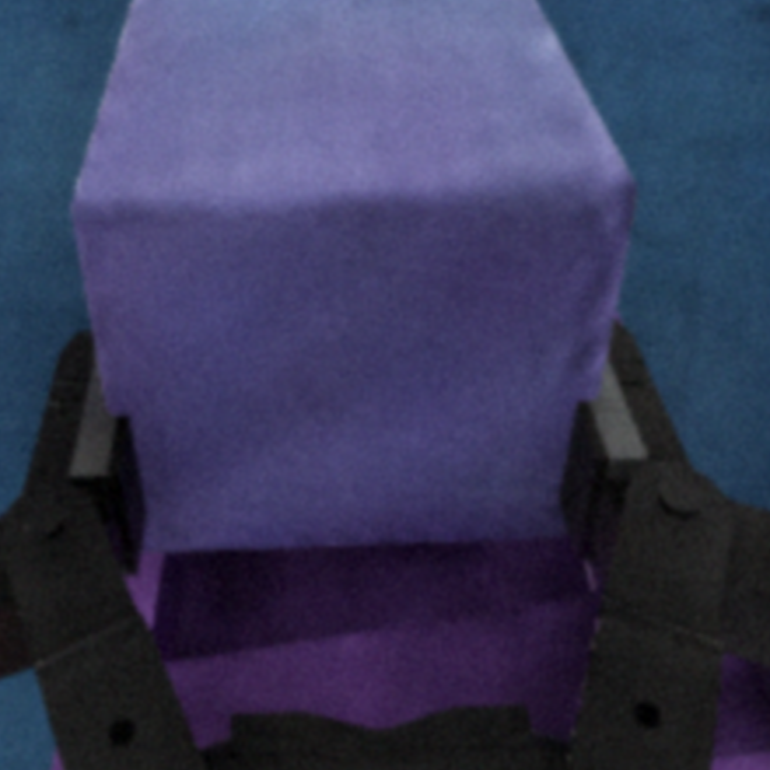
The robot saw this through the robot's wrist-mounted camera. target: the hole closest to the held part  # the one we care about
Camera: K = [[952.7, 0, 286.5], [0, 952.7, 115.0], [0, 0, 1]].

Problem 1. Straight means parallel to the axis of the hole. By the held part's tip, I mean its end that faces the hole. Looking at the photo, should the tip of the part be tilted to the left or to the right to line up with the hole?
To the right.
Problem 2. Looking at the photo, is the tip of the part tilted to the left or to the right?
To the left.
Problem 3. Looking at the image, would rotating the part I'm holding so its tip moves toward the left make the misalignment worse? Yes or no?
Yes
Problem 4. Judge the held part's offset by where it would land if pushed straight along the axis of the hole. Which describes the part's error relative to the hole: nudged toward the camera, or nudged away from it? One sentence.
It's nudged away from the camera.
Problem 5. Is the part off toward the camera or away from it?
away
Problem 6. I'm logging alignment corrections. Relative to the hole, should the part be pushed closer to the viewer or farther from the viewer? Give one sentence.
It should be pushed closer to the viewer.
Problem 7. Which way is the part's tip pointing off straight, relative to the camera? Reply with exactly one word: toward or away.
away
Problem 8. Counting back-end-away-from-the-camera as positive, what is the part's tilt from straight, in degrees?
-8 degrees
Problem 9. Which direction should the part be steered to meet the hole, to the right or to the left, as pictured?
It should be steered to the left.
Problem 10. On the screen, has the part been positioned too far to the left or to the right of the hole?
It has been positioned too far to the right.
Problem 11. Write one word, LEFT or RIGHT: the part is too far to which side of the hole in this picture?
RIGHT
